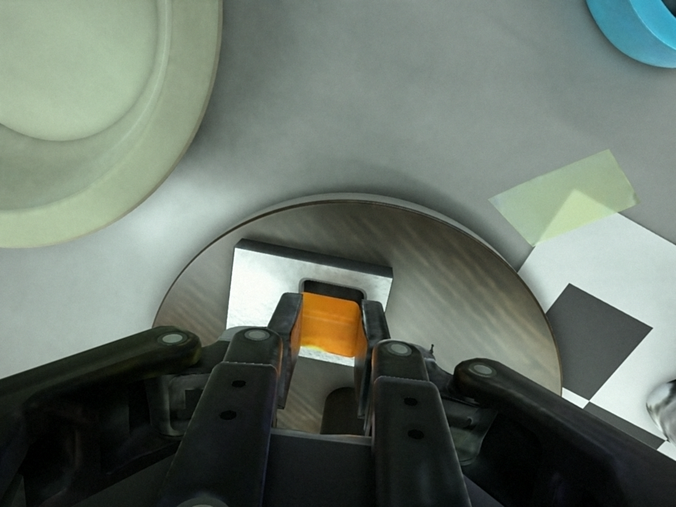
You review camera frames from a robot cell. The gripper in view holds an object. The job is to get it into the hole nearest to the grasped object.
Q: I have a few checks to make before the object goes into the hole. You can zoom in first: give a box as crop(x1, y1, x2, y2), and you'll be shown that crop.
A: crop(280, 240, 400, 360)
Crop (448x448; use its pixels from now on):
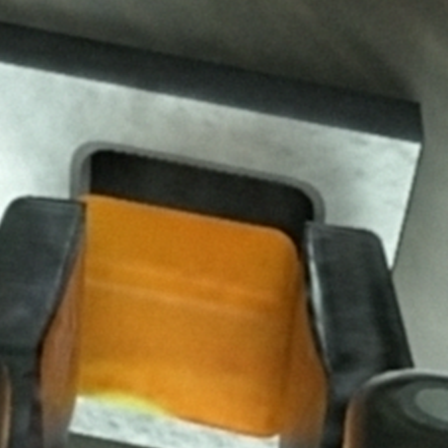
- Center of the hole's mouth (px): (194, 251)
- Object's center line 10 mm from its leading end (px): (167, 341)
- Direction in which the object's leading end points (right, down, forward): [0.12, -0.45, 0.89]
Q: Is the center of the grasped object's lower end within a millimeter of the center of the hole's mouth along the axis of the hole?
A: No
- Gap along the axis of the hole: 4.7 mm
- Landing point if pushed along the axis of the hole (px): (188, 254)
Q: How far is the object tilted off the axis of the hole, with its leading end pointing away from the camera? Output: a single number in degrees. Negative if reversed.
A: -9
